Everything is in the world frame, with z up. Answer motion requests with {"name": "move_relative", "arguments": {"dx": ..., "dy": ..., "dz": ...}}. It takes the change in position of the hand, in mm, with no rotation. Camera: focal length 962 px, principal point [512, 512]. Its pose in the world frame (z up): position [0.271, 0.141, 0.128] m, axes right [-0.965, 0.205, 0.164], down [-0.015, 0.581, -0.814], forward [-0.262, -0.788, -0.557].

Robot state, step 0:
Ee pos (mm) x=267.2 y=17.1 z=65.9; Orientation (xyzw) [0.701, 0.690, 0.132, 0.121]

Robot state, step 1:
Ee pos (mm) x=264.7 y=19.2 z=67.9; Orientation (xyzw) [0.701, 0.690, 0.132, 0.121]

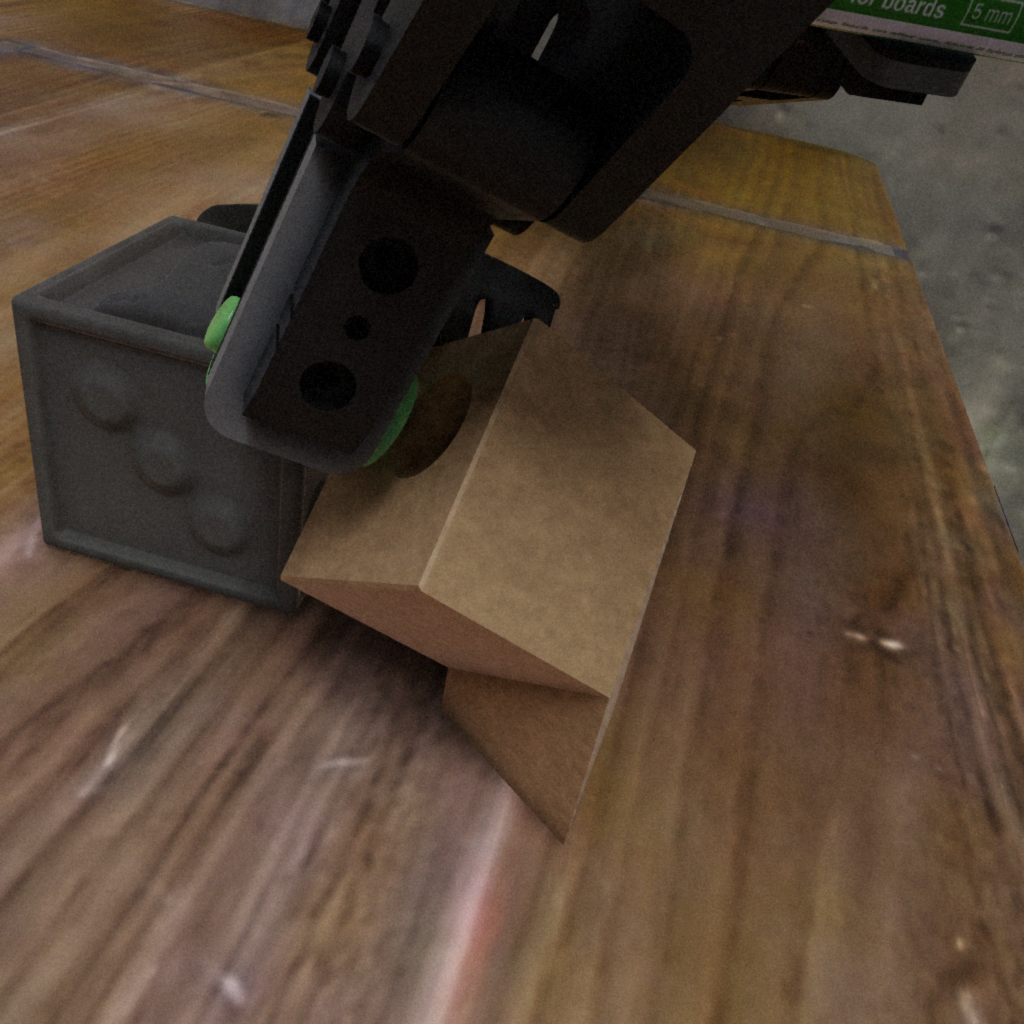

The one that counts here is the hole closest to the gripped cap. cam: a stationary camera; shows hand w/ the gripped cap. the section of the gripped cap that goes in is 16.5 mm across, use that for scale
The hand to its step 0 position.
{"name": "move_relative", "arguments": {"dx": 2.5, "dy": -2.1, "dz": -2.0}}
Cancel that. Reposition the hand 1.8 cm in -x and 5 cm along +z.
{"name": "move_relative", "arguments": {"dx": -18.0, "dy": 0.0, "dz": 50.0}}
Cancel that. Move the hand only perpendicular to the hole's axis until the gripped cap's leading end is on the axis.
{"name": "move_relative", "arguments": {"dx": -2.5, "dy": 3.8, "dz": 3.7}}
